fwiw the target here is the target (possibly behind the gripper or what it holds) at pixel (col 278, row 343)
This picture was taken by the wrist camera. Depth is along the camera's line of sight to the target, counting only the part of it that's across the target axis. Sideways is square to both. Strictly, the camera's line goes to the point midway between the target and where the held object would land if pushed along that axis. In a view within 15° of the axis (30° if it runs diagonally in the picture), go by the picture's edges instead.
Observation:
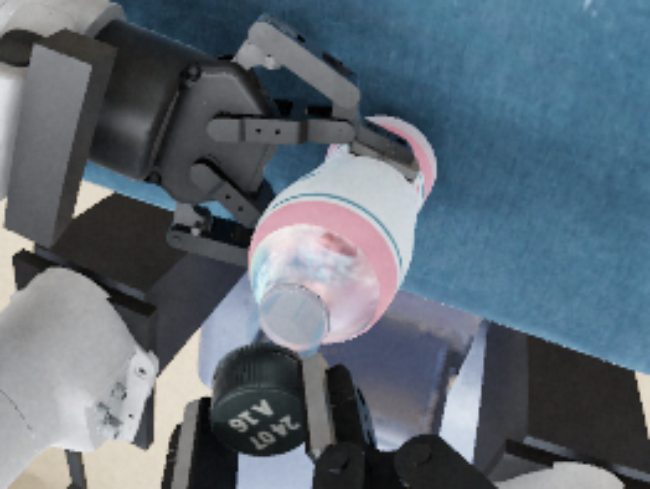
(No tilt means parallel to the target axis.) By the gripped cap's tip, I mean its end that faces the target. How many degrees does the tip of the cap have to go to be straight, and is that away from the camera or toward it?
10°, toward the camera

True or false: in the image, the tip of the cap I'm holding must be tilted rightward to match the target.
True

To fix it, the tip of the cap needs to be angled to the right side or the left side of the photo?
It needs to be angled to the right side.

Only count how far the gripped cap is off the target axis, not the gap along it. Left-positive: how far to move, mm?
2.3 mm

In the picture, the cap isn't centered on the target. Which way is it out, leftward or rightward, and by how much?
Rightward, 2.3 mm

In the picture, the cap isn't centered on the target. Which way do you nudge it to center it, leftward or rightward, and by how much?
Leftward, 2.3 mm
